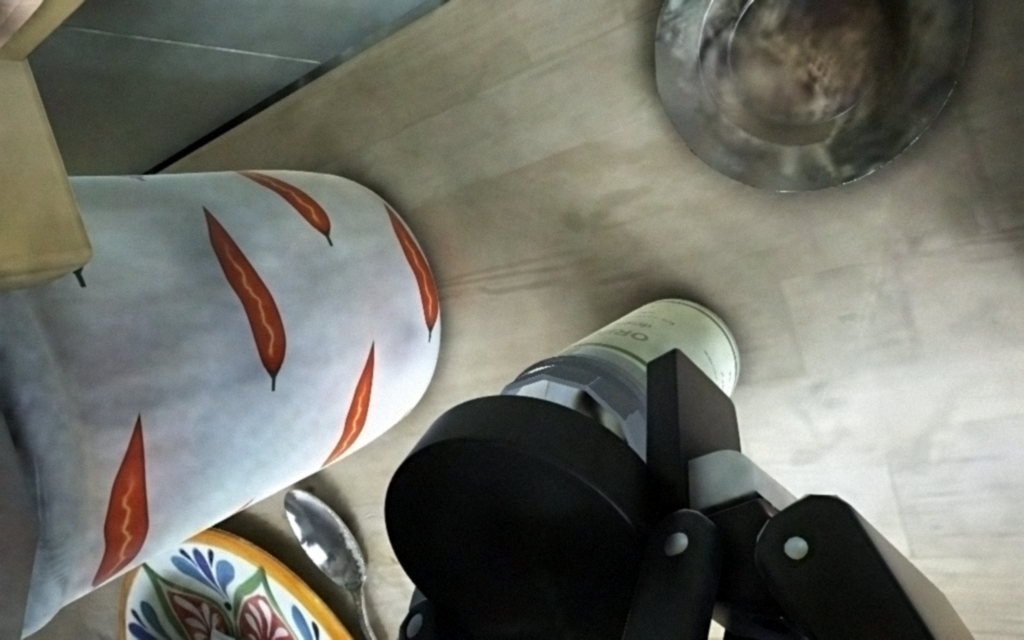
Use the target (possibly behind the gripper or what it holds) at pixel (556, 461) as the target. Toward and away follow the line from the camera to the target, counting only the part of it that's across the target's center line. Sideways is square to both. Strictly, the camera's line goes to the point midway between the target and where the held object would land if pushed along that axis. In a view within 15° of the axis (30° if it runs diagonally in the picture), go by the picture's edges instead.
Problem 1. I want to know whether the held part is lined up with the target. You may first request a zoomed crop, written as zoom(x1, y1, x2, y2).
zoom(350, 130, 860, 640)
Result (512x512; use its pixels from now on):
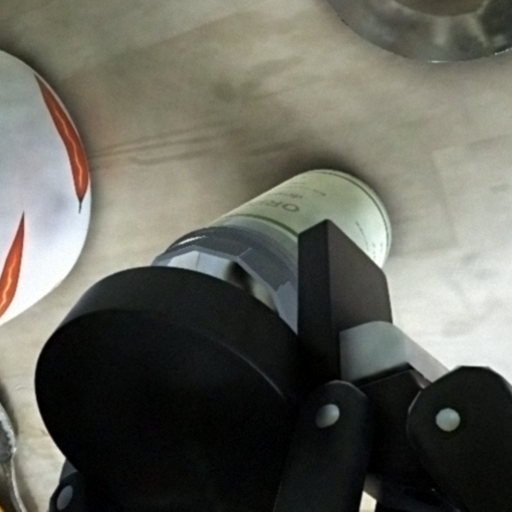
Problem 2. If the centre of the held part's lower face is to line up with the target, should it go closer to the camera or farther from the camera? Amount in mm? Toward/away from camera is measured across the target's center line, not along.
farther, 15.7 mm
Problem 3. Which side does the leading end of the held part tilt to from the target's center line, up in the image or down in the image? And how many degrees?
up, 15 degrees
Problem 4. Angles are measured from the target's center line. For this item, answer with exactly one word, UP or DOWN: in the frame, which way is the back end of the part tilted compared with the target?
DOWN
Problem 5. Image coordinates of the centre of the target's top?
(206, 332)
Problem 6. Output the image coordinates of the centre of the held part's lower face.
(187, 378)
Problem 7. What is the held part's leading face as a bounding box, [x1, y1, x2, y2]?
[67, 265, 324, 478]
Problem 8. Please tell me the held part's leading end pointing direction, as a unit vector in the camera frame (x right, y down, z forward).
[0.36, -0.45, 0.82]
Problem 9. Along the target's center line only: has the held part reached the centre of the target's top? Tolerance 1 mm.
no
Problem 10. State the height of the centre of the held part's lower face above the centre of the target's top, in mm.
36.4 mm
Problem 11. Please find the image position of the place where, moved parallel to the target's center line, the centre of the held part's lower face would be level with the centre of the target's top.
(260, 309)
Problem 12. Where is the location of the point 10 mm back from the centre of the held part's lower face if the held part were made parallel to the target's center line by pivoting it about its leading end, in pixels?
(161, 403)
